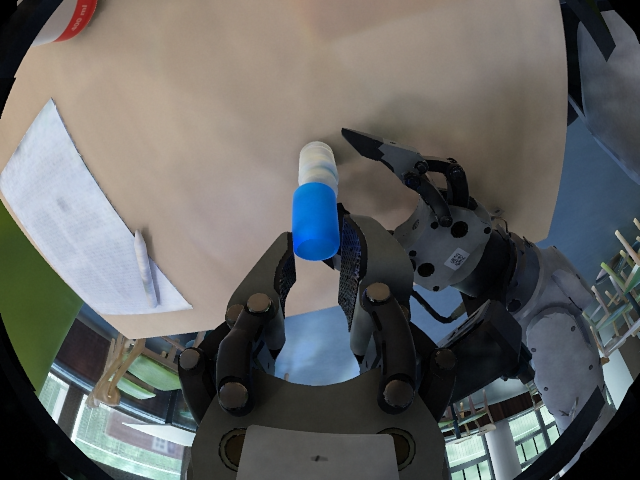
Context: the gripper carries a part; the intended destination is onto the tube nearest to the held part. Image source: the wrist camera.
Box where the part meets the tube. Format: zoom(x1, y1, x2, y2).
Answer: zoom(240, 140, 370, 270)
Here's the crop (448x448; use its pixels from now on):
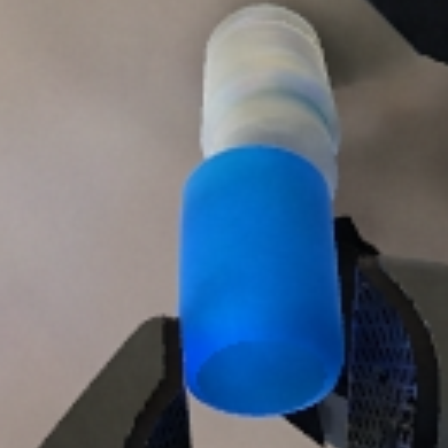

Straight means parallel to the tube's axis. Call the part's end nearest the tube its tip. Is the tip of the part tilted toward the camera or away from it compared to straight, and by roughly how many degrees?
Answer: Toward the camera, 14°

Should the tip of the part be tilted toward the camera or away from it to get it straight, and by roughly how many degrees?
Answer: Away from the camera, 14°

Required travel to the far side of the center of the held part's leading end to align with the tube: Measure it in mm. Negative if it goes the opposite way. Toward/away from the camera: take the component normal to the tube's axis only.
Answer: -0.3

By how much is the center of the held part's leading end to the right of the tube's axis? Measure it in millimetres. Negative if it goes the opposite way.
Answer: -3.4

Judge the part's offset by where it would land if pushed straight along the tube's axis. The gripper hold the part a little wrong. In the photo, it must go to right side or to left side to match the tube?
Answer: Right side

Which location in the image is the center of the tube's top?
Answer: (275, 182)

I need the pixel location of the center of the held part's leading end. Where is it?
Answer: (255, 200)

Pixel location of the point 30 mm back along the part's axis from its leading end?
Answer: (260, 344)

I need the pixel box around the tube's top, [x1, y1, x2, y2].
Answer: [211, 124, 338, 236]

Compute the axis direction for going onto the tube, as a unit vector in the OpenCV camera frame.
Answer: [-0.04, -0.63, 0.78]

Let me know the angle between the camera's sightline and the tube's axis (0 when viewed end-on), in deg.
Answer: 29°

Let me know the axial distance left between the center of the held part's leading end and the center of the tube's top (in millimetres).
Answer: 5.2 mm

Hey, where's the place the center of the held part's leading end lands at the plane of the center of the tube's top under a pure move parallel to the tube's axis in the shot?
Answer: (255, 185)
